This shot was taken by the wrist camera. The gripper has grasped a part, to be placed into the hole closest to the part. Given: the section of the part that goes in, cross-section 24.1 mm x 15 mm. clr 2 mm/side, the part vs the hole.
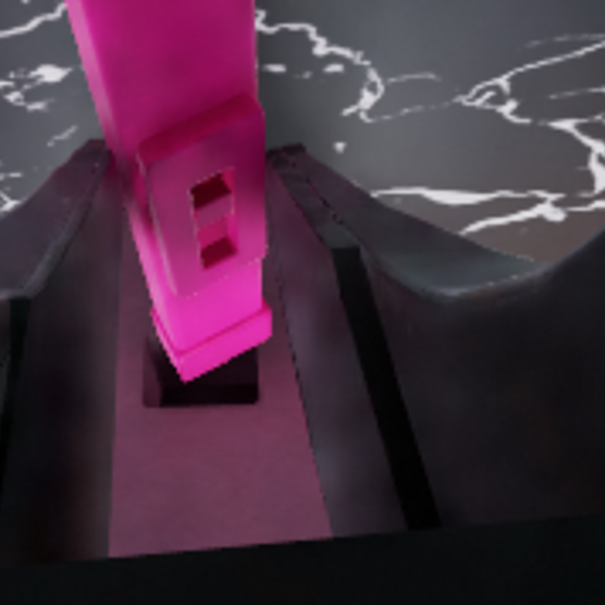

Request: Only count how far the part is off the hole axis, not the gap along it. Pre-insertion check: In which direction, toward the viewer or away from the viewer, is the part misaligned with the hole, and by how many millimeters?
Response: Away from the viewer, 4 mm

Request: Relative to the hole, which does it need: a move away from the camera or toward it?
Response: toward

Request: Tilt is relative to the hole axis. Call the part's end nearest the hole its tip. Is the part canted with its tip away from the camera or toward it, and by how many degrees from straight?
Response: Tip away from the camera, 6°

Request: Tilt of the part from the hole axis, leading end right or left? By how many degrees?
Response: 1° left

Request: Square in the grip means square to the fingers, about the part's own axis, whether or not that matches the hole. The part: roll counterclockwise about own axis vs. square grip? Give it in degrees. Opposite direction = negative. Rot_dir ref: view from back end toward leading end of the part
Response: 24

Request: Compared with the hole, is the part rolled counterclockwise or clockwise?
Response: Counterclockwise

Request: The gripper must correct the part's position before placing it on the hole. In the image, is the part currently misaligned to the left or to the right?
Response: To the right

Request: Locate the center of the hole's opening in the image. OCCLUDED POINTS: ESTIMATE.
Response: (200, 368)

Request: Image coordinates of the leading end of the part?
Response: (214, 334)

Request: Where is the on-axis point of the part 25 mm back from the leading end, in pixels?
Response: (208, 293)

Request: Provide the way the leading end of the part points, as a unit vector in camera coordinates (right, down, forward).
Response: [0.07, 0.54, 0.84]

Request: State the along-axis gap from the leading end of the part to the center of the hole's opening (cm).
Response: 0.8

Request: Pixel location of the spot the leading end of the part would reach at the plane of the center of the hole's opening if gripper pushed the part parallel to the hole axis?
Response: (216, 348)

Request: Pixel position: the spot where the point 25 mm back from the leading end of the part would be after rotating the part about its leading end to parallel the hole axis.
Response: (205, 282)

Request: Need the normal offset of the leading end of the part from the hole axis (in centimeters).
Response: 0.7
